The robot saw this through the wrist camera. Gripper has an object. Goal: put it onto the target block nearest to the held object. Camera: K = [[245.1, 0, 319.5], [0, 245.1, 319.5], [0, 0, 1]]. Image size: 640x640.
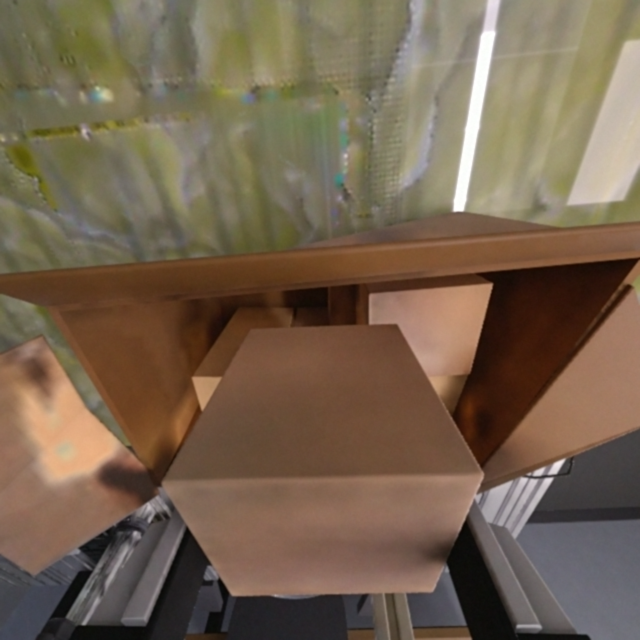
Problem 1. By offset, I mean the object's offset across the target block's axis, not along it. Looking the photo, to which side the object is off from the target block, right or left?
Left
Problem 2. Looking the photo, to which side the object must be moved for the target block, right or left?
Right
